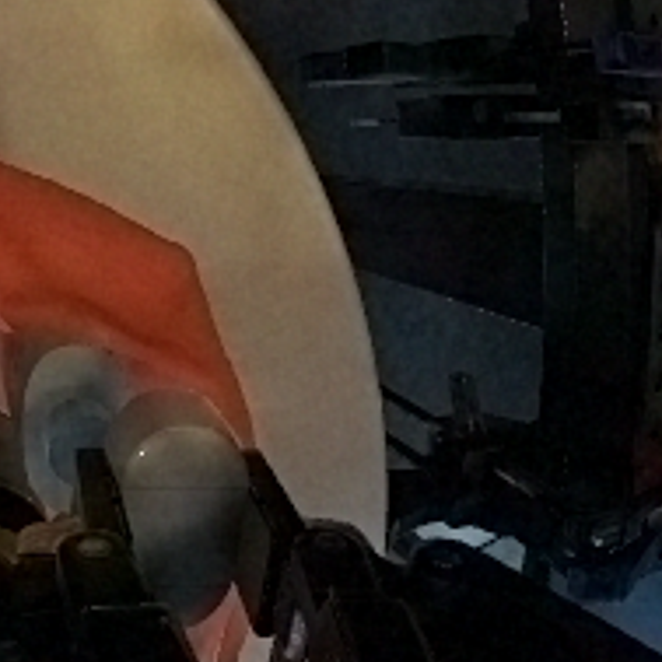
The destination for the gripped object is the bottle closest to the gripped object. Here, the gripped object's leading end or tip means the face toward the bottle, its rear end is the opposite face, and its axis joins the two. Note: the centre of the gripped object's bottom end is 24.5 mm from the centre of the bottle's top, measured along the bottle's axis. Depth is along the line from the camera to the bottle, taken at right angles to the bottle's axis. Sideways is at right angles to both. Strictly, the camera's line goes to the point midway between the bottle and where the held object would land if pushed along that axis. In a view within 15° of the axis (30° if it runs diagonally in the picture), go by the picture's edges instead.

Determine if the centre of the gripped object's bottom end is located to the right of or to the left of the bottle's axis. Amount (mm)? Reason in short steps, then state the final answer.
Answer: Leading end at (161, 489), bottle at (86, 452)
Gap along the axis ≈ 24.5 mm
Pushed straight on, it lands at (136, 447)
Its miss has a component of 46.5 px to the right
Scale that way ≈ 4.23 px/mm
Offset = 46.5 / 4.23 = 11.0 mm
Final answer: right, 11.0 mm

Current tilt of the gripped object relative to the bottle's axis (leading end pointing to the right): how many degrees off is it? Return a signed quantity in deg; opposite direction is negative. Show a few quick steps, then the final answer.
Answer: Leading end at (161, 489)
20 mm back along its center line: (178, 537)
If it were straight, that would be at (186, 531)
The difference has a component of 9.5 px to the left
At about 5.29 px/mm, that's 9.5 / 5.29 = 1.8 mm
Its rear end leans asin(1.8 / 20) = 5° that way, so its leading end points to the right
Final answer: 5

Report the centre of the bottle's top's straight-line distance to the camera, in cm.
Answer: 19.6 cm

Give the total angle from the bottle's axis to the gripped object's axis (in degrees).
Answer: 5°
